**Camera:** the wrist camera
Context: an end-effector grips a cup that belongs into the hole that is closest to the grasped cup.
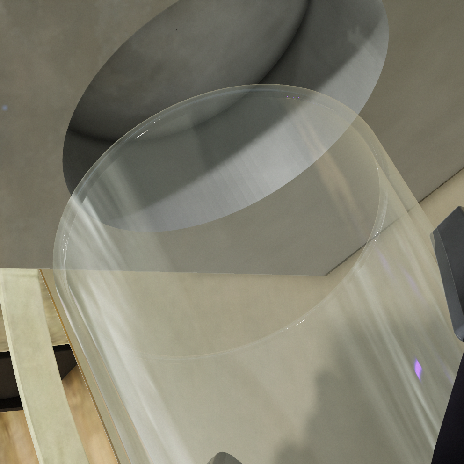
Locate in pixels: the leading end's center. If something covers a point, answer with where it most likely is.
(233, 245)
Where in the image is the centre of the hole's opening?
(236, 125)
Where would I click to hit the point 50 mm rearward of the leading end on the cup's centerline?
(338, 446)
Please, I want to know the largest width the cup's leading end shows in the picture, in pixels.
354 px
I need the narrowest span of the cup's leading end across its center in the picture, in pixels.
253 px
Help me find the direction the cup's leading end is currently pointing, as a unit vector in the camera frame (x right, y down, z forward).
[-0.34, -0.62, 0.70]
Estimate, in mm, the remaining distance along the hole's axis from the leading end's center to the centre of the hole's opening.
21.7 mm
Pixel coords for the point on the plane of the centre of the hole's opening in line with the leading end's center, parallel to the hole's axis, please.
(192, 171)
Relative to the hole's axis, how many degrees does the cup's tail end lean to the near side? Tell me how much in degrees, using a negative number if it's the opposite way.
21
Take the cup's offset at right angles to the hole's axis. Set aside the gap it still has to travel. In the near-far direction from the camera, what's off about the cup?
It's too far from the camera.
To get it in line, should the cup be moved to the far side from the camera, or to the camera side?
To the camera side, 7.0 mm.
